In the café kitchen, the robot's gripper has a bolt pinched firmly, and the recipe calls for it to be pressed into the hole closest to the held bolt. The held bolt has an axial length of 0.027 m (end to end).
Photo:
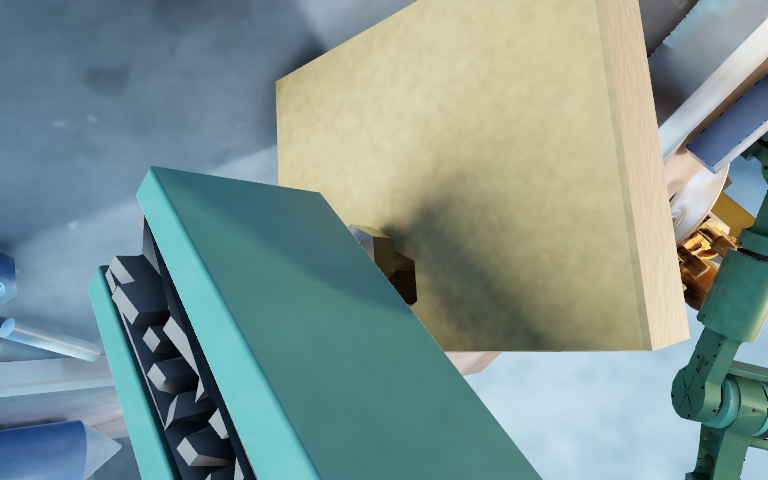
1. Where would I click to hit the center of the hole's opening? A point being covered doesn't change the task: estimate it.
(388, 284)

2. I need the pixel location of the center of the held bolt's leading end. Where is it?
(372, 258)

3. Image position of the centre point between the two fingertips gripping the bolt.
(216, 242)

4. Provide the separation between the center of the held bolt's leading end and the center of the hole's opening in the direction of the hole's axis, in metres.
0.002 m

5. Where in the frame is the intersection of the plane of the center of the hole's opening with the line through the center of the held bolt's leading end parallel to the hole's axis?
(382, 259)

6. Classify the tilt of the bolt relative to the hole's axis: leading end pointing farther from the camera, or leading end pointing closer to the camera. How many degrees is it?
0°
